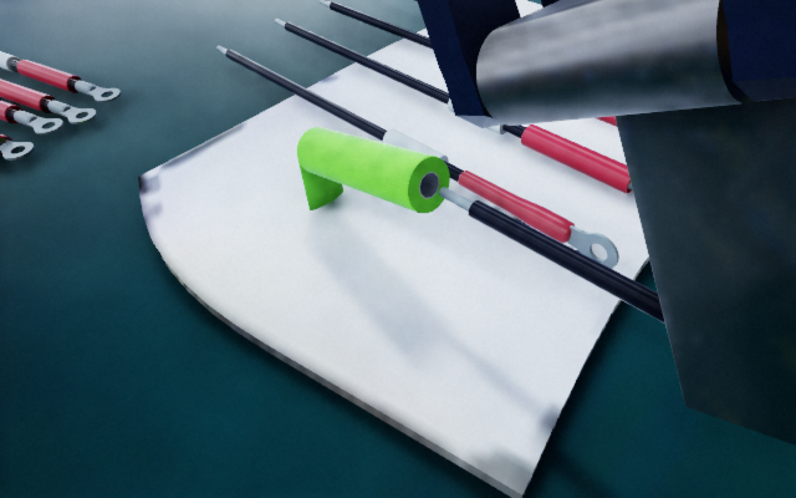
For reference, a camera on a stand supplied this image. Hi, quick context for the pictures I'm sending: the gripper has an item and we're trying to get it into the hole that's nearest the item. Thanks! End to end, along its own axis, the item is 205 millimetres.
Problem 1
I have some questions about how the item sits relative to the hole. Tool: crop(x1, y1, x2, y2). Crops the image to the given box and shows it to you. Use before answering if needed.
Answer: crop(390, 130, 520, 260)
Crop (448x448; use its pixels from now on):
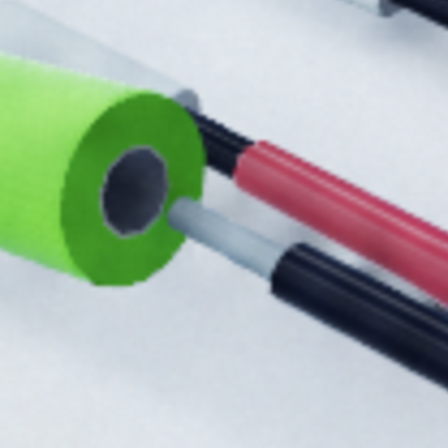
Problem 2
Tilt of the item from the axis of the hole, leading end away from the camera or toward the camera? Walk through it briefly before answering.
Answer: If it were straight, the item would be seen about 48° from end-on
It's seen about 54° from end-on
Its rear end leans 54 - 48 = 6° away from the camera, so its leading end points toward the camera
=> Toward
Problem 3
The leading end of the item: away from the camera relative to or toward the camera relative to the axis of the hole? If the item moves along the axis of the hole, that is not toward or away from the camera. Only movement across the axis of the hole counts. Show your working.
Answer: Leading end at (179, 212), hole at (135, 191)
Gap along the axis ≈ 0.5 mm
Pushed straight in, it lands at (173, 211)
Its miss has a component of 42.8 px away from the camera
Scale that way ≈ 10.11 px/mm
Offset = 42.8 / 10.11 = 4.2 mm
=> Away
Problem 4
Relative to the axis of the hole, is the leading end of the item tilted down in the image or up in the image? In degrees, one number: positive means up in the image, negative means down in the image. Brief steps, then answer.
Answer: Leading end at (179, 212)
10 mm back along its center line: (290, 271)
If it were straight, that would be at (289, 247)
The difference has a component of 22.7 px down in the image
At about 15.5 px/mm, that's 22.7 / 15.5 = 1.5 mm
Its rear end leans asin(1.5 / 10) = 9° that way, so its leading end points up in the image
=> 9
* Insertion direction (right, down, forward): [-0.65, -0.30, 0.70]
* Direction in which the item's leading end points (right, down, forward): [-0.67, -0.45, 0.59]
